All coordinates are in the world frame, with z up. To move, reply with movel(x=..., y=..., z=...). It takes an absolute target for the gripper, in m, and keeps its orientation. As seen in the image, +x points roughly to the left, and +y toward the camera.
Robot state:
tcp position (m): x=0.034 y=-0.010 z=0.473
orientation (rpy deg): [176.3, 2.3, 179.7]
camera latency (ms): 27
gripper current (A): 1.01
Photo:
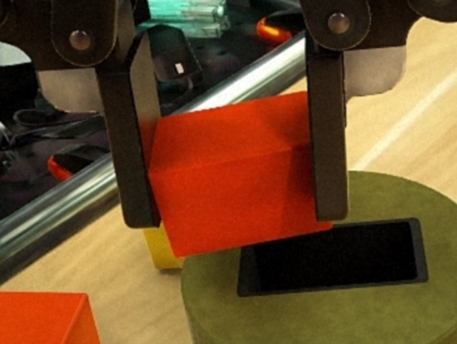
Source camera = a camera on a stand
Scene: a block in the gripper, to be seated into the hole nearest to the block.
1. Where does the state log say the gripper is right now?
x=0.034 y=-0.010 z=0.473

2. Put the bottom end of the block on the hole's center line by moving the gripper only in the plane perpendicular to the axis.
movel(x=0.016, y=-0.007, z=0.473)
